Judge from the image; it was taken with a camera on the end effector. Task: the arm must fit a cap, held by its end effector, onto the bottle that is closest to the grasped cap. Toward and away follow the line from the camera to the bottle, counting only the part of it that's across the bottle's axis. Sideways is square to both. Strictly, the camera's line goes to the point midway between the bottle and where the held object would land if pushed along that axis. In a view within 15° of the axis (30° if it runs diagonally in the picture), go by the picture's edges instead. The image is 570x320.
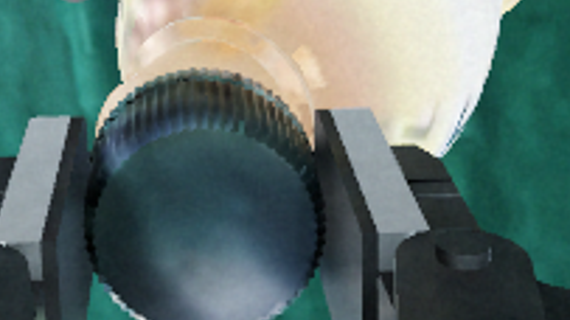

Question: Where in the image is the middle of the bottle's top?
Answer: x=174, y=155
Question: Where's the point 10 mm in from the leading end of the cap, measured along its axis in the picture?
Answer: x=203, y=208
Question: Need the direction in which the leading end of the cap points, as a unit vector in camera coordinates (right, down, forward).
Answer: [0.02, -0.20, 0.98]
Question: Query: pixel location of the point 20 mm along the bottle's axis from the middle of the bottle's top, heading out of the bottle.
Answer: x=111, y=216
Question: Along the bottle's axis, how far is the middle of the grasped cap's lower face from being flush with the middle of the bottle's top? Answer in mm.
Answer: 8.8 mm
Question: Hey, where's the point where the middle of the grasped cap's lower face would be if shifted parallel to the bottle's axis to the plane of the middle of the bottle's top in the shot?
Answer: x=225, y=149
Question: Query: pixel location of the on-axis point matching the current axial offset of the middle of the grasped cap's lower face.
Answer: x=148, y=180
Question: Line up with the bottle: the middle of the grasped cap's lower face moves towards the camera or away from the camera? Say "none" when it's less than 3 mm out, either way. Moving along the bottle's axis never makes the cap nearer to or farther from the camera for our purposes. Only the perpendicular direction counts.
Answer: Away
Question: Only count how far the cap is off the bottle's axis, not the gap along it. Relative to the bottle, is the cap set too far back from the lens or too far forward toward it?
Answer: Too far forward toward the lens, 6.6 mm.
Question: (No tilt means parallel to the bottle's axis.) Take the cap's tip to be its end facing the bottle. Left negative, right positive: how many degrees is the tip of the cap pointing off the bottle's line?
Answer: -17°
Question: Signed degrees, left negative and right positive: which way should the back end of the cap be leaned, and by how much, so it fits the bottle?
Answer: -17°
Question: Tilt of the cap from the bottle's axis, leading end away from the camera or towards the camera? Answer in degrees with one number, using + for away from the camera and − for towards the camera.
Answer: 17
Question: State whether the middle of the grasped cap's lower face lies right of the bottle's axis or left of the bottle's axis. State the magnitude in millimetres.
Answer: 4.5 mm right
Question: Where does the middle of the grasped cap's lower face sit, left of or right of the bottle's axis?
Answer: Right
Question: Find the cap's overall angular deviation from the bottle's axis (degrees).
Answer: 23
